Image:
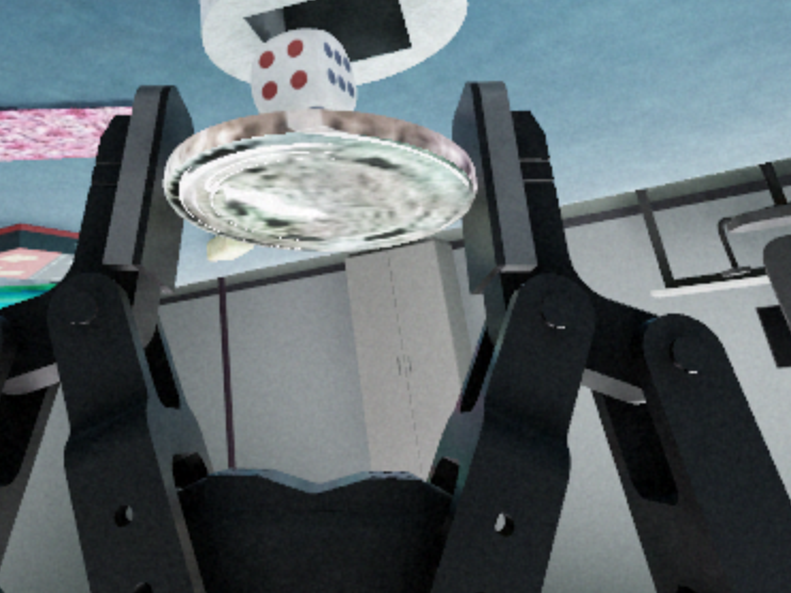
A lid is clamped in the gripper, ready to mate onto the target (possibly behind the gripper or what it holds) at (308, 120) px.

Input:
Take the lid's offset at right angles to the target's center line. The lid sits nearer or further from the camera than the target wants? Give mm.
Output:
Nearer, 2.6 mm.
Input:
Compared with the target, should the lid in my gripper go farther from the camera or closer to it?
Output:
It should go farther from the camera.
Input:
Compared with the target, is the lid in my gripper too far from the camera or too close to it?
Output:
It's too close to the camera.
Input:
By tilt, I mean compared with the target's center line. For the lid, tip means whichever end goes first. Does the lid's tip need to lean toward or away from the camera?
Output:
It needs to lean toward the camera.
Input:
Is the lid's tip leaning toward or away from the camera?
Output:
It's leaning away from the camera.
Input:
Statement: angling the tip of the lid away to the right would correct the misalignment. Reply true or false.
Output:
false
